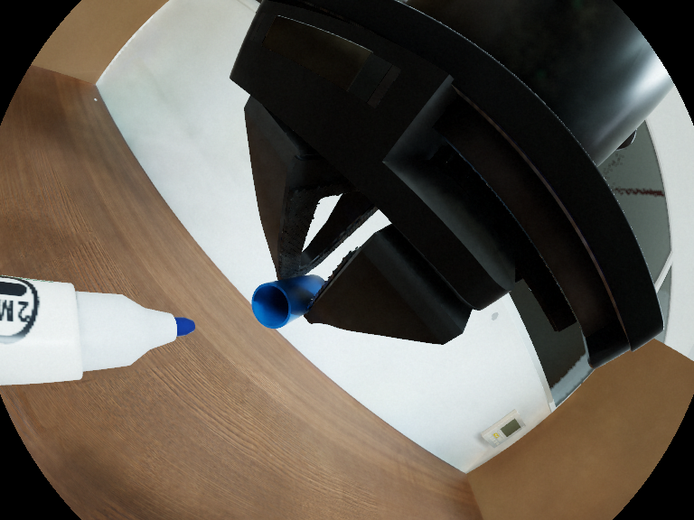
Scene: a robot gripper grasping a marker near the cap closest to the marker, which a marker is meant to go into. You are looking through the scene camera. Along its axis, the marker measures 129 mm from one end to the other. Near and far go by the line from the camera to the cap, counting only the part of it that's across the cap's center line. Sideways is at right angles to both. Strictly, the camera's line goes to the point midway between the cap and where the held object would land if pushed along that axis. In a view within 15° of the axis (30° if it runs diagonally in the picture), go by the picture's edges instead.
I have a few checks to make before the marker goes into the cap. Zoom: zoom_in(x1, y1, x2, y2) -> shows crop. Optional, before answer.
zoom_in(70, 180, 320, 430)
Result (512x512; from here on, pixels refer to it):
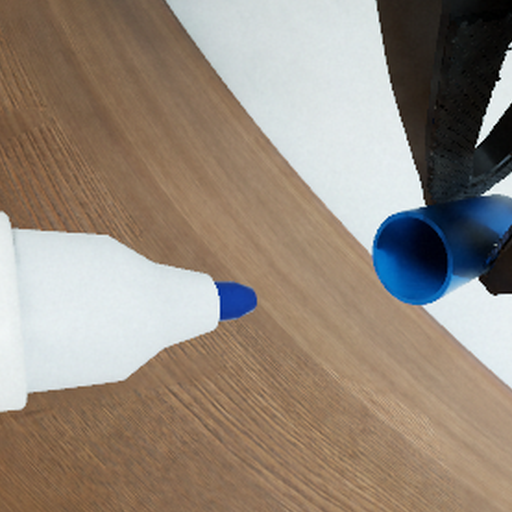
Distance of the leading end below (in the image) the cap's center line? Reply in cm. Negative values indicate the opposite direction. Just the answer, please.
-0.16
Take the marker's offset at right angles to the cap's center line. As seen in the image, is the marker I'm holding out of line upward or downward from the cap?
upward
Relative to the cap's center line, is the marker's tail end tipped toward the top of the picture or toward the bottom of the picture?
Up
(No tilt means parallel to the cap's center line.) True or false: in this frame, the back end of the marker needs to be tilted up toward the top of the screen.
False
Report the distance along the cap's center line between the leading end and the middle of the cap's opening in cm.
3.20 cm
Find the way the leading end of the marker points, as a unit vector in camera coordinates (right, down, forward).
[0.36, 0.11, 0.93]
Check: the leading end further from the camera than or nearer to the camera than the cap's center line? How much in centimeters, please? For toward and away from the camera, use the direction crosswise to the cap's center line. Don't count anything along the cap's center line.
0.03 cm further
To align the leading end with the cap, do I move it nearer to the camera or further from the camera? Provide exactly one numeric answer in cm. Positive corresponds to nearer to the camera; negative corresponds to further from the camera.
0.03
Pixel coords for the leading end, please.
x=255, y=298
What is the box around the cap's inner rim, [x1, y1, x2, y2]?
[376, 216, 448, 300]
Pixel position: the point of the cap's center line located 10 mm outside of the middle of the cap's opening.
x=374, y=272
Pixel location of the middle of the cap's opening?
x=410, y=259
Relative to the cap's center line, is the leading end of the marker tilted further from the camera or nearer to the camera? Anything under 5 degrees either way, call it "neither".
neither
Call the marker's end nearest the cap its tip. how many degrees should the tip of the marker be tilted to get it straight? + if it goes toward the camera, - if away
-4°
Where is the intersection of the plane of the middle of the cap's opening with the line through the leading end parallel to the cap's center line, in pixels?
x=405, y=249
